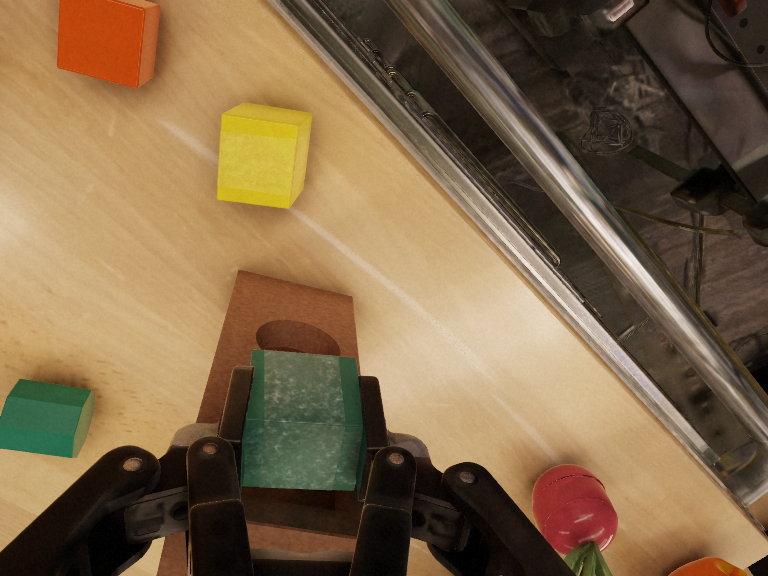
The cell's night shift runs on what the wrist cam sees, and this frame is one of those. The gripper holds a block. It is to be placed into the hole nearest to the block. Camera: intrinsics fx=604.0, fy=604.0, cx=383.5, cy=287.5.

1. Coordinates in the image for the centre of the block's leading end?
(296, 448)

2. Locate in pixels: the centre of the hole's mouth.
(292, 456)

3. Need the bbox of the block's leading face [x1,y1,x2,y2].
[236, 409, 354, 492]

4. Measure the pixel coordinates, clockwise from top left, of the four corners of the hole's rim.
(242, 408), (344, 427), (349, 512), (227, 493)

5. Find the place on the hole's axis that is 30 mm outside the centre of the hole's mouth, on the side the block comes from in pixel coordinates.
(314, 389)

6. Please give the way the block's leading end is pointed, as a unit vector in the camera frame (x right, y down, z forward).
[-0.18, 0.90, 0.41]

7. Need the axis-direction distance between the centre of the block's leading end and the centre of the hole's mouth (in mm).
6.0 mm

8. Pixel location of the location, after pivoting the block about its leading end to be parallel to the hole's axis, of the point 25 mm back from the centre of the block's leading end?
(315, 390)

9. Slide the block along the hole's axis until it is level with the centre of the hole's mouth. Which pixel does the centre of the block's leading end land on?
(292, 461)

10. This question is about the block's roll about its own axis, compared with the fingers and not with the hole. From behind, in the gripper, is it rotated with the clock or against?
against

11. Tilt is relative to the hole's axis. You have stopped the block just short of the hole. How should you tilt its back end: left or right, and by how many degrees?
Right, 7.7°

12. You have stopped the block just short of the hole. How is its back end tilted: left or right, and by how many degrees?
Left, 7.7°

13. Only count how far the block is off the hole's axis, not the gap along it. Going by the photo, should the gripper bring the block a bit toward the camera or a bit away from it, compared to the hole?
A bit away from the camera, 2.1 mm.

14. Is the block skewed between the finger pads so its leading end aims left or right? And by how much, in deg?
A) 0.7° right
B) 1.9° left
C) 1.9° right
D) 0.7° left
B

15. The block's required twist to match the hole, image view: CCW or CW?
CW

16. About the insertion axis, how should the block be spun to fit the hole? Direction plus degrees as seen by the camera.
CW 1.6°

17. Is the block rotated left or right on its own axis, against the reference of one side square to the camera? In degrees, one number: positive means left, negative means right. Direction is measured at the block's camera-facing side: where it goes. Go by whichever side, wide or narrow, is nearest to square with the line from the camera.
-5.5

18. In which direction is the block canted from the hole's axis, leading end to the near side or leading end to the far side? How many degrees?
Near side, 0.3°
